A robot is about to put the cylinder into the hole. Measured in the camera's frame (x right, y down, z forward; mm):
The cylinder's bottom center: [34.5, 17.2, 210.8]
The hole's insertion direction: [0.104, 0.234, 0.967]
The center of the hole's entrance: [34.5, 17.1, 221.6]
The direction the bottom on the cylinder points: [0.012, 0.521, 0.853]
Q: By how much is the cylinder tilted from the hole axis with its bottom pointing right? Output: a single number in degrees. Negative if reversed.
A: -5.0
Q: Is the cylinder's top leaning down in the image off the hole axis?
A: no
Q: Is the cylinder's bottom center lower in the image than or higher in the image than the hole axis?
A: lower
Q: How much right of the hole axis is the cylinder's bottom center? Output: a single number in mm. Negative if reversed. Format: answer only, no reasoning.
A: +1.0
